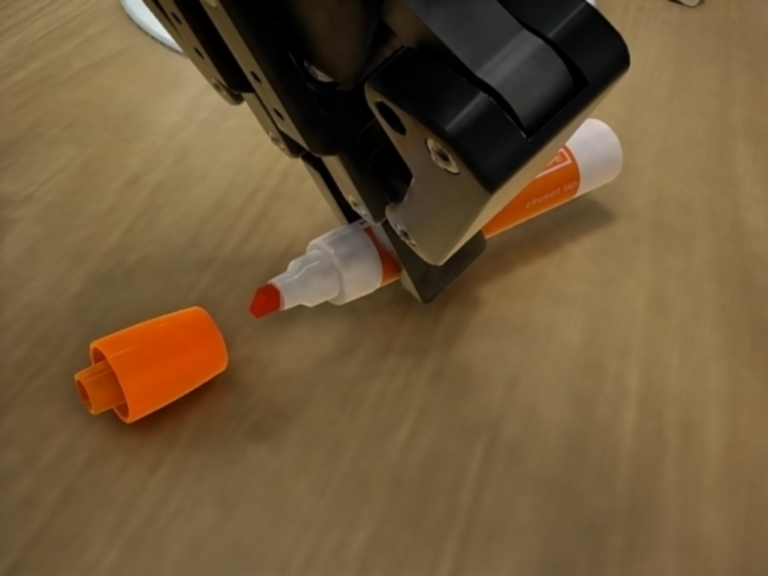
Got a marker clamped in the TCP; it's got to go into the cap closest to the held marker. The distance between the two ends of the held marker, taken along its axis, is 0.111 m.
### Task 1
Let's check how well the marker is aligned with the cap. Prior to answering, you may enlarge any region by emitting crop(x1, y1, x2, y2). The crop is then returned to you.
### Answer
crop(150, 260, 360, 470)
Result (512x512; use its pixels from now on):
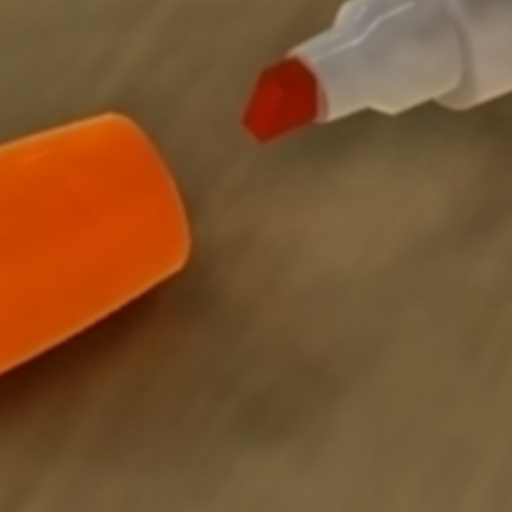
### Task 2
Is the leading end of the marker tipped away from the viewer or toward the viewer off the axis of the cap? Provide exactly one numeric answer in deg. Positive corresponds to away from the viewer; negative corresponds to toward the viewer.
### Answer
+1
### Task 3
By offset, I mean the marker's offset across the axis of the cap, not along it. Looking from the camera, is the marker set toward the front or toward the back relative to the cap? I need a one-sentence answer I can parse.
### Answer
It is set toward the front.
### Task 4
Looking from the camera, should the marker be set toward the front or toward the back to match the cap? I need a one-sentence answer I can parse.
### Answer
It should be set toward the back.
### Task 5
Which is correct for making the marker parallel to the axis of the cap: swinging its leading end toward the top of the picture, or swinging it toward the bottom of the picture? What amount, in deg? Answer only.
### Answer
0°
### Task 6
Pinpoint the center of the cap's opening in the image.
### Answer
(146, 190)
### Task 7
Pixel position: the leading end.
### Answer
(250, 120)
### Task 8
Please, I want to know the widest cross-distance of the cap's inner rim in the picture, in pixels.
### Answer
146
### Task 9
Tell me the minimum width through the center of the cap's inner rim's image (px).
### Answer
47
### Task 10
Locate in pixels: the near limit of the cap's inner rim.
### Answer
(168, 180)
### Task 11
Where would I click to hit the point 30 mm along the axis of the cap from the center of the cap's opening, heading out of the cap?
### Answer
(425, 64)
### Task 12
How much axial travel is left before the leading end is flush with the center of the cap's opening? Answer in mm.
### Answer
10.6 mm
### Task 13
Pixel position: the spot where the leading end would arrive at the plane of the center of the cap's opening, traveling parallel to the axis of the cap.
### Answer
(145, 167)
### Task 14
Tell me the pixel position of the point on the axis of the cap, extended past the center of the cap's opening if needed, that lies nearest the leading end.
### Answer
(249, 143)
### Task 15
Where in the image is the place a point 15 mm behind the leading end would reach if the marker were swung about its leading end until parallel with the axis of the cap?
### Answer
(389, 58)
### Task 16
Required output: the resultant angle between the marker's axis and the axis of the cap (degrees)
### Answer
1
